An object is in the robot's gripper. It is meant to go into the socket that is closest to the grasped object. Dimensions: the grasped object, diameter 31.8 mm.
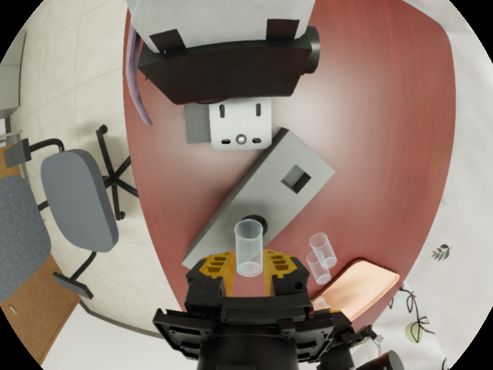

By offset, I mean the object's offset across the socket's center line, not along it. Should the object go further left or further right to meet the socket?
right

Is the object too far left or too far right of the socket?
left

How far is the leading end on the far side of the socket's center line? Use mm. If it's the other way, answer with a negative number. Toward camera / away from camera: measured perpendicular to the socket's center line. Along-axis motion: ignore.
-6.7

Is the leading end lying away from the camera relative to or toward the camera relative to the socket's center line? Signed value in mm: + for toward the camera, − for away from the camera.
6.7

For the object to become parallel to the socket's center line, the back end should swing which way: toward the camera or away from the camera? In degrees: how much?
toward, 8°

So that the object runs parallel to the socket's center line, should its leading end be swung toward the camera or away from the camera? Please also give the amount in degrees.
away, 8°

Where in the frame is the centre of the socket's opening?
[253, 227]

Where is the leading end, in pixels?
[248, 229]

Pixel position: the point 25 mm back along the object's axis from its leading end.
[249, 246]

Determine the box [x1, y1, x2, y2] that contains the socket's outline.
[238, 214, 268, 239]

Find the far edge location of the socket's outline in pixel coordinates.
[253, 239]

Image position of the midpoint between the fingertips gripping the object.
[249, 255]

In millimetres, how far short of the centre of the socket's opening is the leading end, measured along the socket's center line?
14.4 mm

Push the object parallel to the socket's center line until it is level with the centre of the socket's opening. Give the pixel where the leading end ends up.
[248, 222]

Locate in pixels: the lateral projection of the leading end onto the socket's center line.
[253, 234]
